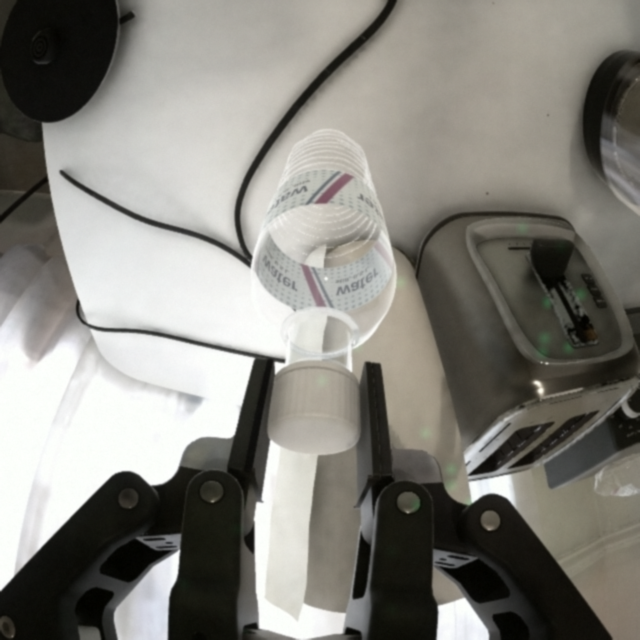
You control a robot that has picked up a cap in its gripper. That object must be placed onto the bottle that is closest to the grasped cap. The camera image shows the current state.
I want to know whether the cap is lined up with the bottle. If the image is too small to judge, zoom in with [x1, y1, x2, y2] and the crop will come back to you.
[240, 330, 400, 490]
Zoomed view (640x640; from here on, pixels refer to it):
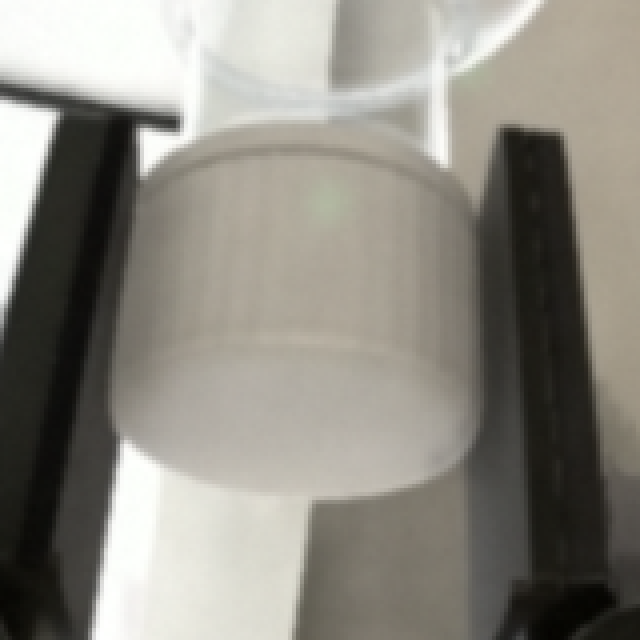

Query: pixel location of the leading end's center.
(303, 230)

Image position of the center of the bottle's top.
(310, 185)

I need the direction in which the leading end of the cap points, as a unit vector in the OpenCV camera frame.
[0.03, -0.68, 0.73]

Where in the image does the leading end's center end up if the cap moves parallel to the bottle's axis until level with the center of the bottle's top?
(305, 181)

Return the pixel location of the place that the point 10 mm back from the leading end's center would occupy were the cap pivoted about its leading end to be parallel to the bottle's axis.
(297, 344)

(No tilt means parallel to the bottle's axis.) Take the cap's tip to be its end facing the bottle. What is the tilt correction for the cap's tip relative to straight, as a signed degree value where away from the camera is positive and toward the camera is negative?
-5.7°

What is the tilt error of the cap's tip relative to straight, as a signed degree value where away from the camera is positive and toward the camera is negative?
+5.7°
